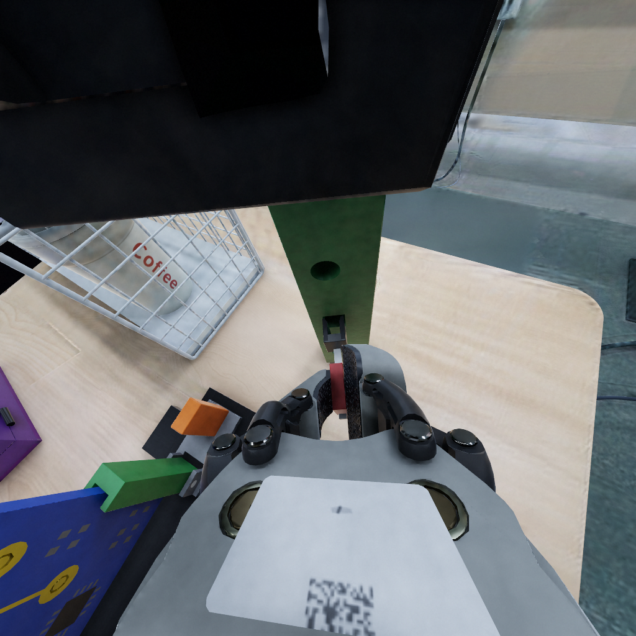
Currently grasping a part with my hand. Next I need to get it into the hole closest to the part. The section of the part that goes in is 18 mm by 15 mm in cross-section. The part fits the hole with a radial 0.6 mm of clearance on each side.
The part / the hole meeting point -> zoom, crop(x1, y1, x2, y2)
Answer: crop(280, 290, 400, 410)
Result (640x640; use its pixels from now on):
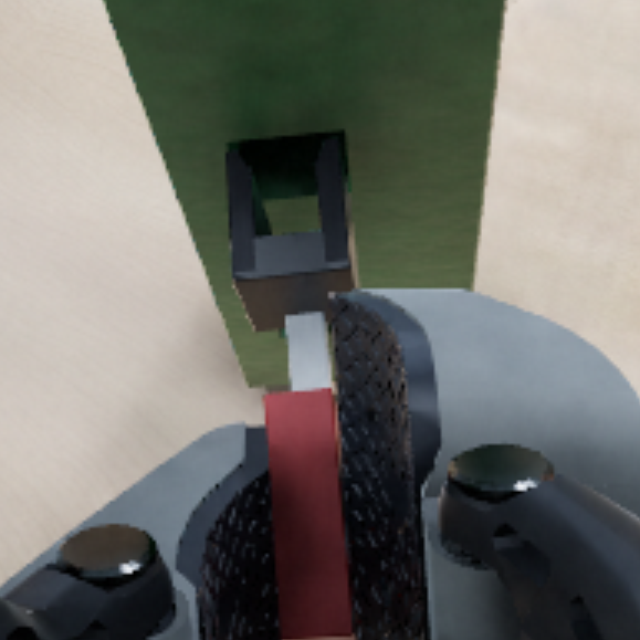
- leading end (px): (289, 174)
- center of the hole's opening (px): (291, 168)
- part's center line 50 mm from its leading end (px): (320, 546)
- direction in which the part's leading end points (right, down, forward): [-0.04, -0.87, 0.49]
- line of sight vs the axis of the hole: 63 degrees
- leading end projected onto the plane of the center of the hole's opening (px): (288, 156)
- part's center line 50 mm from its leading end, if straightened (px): (317, 548)
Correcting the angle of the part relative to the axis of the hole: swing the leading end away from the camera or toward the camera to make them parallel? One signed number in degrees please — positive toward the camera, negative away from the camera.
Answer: +1
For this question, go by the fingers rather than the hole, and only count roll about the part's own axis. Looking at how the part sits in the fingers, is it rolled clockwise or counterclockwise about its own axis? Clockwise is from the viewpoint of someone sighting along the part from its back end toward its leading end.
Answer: counterclockwise
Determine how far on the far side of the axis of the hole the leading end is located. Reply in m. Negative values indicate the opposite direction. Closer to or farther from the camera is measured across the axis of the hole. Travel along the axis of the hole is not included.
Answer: -0.0037
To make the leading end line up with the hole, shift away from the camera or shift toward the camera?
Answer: away
